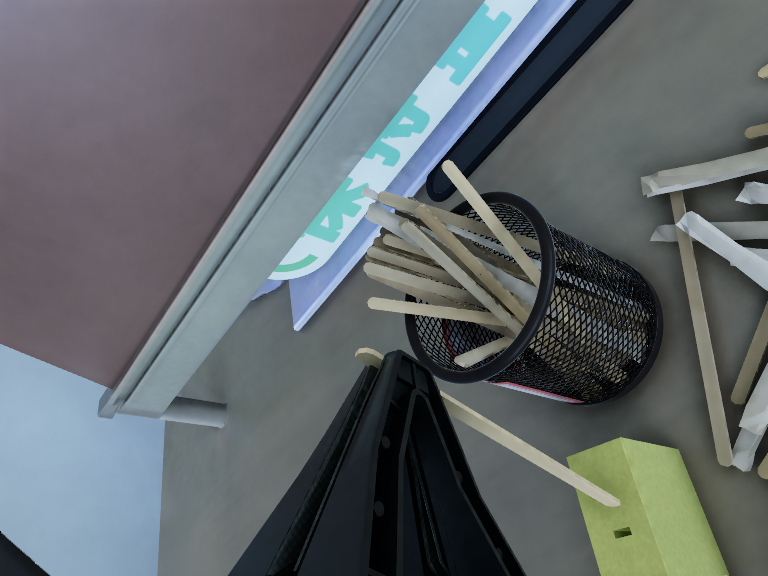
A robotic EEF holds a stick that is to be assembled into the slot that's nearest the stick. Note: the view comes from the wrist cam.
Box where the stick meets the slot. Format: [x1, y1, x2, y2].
[560, 420, 680, 540]
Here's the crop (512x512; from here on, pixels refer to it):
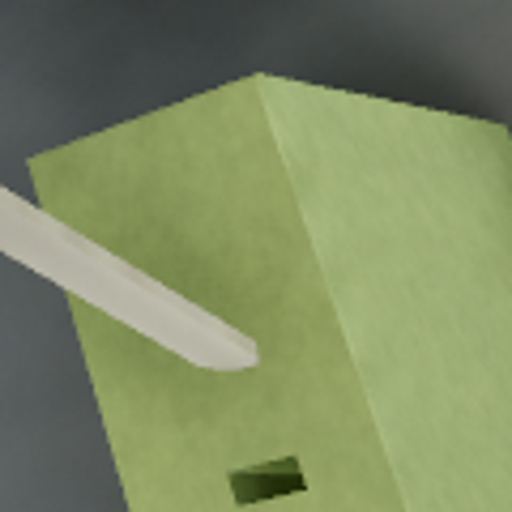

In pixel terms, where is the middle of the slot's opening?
[266, 481]

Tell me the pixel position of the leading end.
[238, 361]

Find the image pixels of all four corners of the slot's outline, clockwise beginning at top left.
[226, 472], [295, 454], [307, 489], [237, 507]

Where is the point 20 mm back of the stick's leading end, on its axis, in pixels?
[130, 296]

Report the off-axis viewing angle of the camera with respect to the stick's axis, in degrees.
29

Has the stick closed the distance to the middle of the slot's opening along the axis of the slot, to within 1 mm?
No

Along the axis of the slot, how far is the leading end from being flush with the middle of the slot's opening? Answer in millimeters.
5 mm

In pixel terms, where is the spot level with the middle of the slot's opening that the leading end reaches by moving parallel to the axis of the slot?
[269, 363]

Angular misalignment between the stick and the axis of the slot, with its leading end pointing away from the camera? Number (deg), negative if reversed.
5

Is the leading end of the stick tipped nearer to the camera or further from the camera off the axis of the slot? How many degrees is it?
5° further
